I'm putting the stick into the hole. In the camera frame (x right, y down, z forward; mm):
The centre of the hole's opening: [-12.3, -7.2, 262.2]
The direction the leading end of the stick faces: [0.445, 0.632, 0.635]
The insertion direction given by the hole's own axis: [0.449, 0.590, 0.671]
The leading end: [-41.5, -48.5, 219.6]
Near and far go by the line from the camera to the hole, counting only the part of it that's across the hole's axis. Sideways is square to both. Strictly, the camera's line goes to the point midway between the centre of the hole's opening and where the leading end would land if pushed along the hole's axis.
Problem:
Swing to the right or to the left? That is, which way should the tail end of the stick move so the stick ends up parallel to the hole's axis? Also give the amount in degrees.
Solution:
Left, 2°
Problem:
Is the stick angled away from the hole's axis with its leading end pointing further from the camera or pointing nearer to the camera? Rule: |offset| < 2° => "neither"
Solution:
Nearer
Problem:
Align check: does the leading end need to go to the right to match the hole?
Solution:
No
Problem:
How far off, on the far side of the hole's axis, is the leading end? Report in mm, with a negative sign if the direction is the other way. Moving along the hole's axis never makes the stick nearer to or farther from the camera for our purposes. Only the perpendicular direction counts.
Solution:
+2.3
